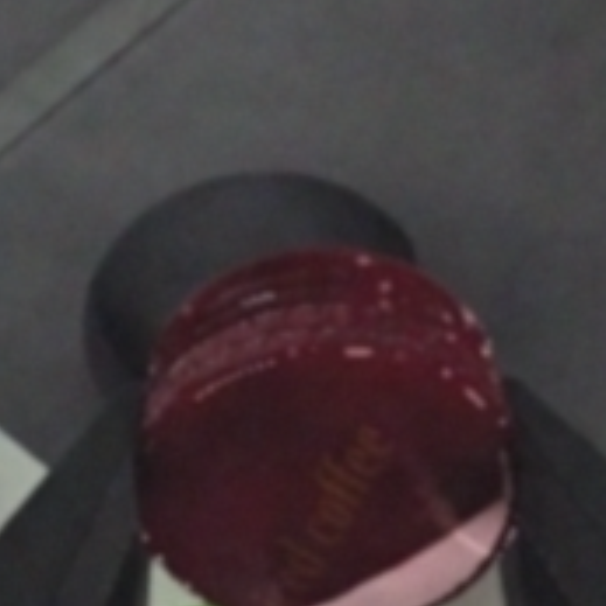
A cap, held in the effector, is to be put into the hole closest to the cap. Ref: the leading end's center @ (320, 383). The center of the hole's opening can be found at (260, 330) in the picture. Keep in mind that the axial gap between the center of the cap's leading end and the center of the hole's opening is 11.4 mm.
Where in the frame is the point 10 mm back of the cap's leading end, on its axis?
(324, 451)
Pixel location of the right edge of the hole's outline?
(433, 303)
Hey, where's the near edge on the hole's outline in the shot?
(234, 173)
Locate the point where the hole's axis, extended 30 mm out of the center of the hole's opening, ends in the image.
(281, 521)
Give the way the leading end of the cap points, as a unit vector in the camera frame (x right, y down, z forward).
[0.01, -0.39, 0.92]
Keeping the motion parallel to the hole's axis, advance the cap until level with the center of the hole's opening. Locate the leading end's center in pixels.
(308, 324)
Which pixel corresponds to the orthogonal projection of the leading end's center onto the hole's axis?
(266, 390)
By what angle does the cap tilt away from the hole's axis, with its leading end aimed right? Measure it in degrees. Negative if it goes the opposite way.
5
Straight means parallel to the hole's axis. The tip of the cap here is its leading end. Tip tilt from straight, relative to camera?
3° toward the camera.
